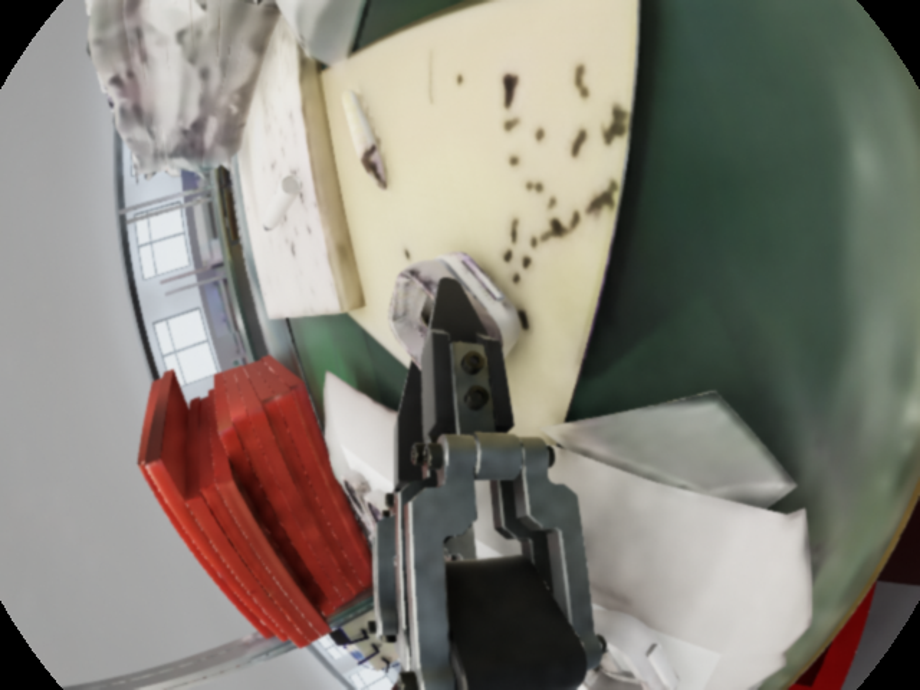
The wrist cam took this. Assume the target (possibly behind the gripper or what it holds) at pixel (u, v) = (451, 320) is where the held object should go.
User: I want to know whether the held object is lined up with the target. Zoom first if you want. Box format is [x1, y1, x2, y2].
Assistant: [380, 180, 590, 390]
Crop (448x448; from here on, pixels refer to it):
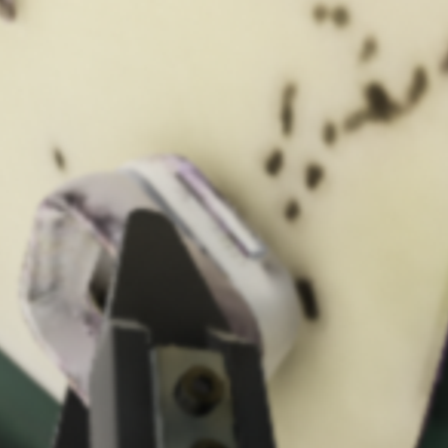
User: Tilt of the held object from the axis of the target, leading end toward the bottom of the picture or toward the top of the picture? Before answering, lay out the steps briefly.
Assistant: Leading end at [149, 311]
10 mm back along its center line: [108, 332]
If it were straight, that would be at [105, 326]
The difference has a component of 6.6 px toward the bottom of the picture
At about 5.58 px/mm, that's 6.6 / 5.58 = 1.2 mm
Its tail end leans asin(1.2 / 10) = 7° that way, so its leading end points toward the top of the picture
So: Up
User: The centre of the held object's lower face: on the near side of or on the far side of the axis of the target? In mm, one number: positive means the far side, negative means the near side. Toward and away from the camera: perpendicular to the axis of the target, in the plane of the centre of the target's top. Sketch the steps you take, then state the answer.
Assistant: Leading end at [149, 311], target at [153, 300]
Gap along the axis ≈ 4.8 mm
Pushed straight on, it lands at [169, 304]
Its miss has a component of 14.0 px to the near side
Scale that way ≈ 3.01 px/mm
Offset = 14.0 / 3.01 = 4.7 mm
So: -4.7
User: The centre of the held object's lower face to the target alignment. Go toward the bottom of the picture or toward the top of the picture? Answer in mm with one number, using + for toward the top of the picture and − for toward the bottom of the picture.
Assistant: 1.7
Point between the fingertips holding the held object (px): [115, 292]
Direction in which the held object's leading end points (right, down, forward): [0.71, -0.41, 0.58]
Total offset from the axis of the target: 5.0 mm
